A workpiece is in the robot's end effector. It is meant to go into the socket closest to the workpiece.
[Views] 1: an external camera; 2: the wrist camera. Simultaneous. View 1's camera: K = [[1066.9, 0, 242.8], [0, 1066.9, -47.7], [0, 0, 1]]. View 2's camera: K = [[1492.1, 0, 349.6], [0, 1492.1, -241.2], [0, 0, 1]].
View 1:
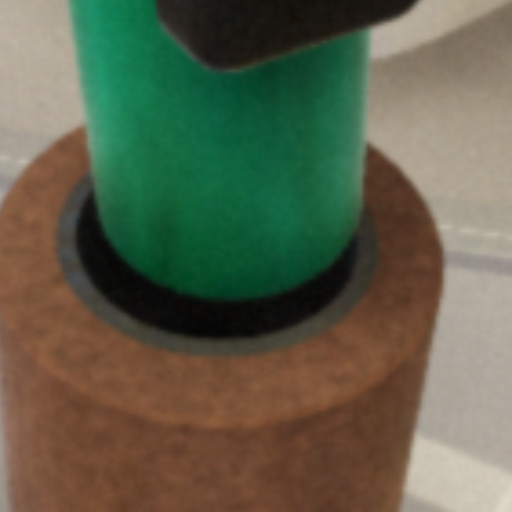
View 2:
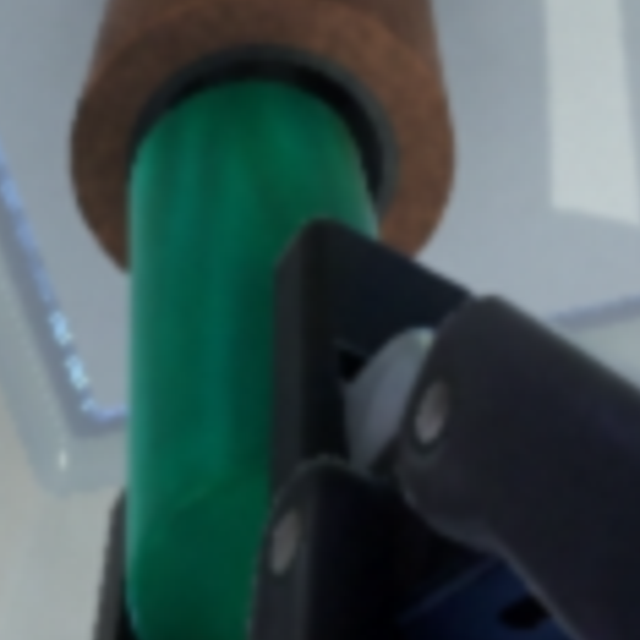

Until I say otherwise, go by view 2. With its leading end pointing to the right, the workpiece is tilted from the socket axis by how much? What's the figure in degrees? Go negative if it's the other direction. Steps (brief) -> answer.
Leading end at [246, 178]
30 mm back along its center line: [262, 345]
If it were straight, that would be at [234, 343]
The difference has a component of 28.3 px to the right
At about 9.48 px/mm, that's 28.3 / 9.48 = 3.0 mm
Its back end leans asin(3.0 / 30) = 6° that way, so its leading end points to the left
Answer: -6
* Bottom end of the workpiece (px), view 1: [229, 196]
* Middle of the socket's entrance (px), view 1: [218, 228]
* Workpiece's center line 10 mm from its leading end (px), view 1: [228, 128]
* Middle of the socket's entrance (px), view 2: [263, 166]
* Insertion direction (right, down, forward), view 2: [-0.03, -0.31, 0.95]
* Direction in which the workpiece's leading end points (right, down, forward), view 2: [-0.12, -0.33, 0.94]
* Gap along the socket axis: 2.9 mm
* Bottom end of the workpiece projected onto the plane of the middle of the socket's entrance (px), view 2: [246, 164]
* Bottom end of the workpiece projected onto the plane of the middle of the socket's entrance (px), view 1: [228, 217]

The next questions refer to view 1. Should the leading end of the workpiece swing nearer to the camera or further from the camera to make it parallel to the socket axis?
Nearer

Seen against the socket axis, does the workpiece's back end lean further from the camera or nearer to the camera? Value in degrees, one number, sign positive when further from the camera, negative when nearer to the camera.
-5
